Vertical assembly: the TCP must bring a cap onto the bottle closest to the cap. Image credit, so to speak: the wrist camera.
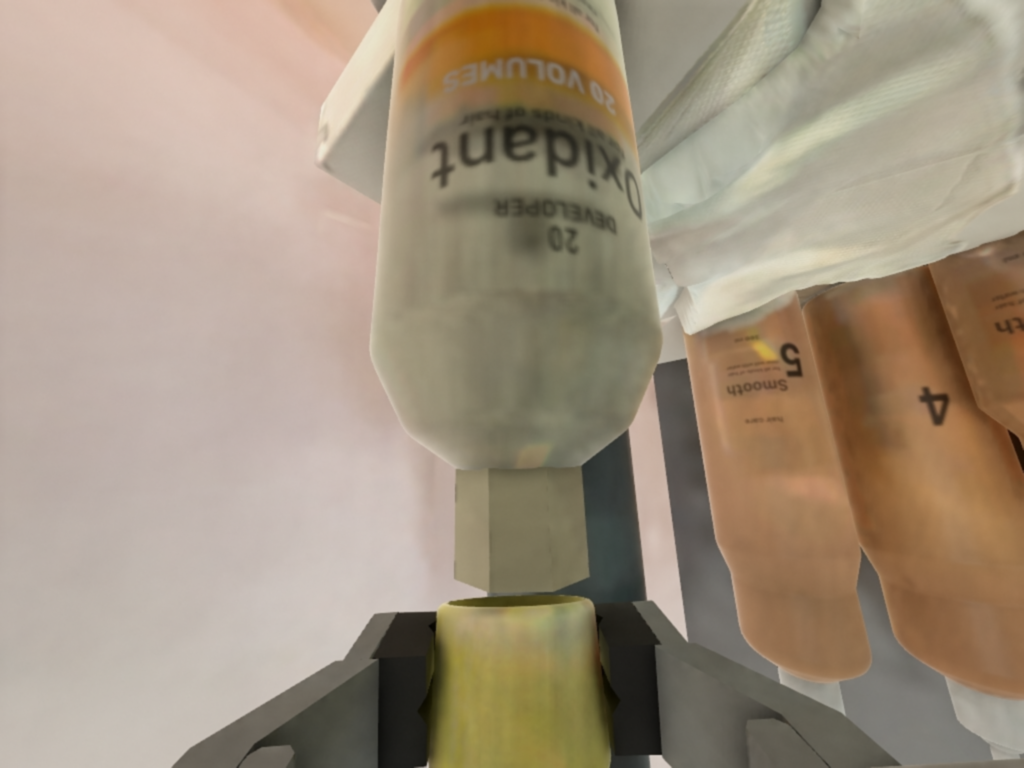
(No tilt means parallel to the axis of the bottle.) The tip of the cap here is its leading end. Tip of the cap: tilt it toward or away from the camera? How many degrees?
Toward, 15°

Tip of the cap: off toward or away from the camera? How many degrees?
Away, 15°

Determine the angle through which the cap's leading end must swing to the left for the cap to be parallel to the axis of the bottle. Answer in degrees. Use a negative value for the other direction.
0

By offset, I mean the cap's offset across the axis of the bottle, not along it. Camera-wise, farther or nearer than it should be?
Farther

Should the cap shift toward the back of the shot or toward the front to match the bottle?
Toward the front

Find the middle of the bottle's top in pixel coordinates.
(521, 569)

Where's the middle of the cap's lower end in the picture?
(515, 600)

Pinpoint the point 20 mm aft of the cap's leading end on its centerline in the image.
(519, 723)

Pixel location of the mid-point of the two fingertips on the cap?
(515, 636)

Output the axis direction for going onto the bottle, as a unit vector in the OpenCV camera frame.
[-0.03, -0.97, 0.23]

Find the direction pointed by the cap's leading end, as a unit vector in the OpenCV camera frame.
[-0.03, -0.88, 0.48]

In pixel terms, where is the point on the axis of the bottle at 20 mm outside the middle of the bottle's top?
(525, 681)

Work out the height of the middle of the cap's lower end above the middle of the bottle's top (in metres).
0.0075 m

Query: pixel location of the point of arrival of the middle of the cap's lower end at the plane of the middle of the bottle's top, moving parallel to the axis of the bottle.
(514, 562)
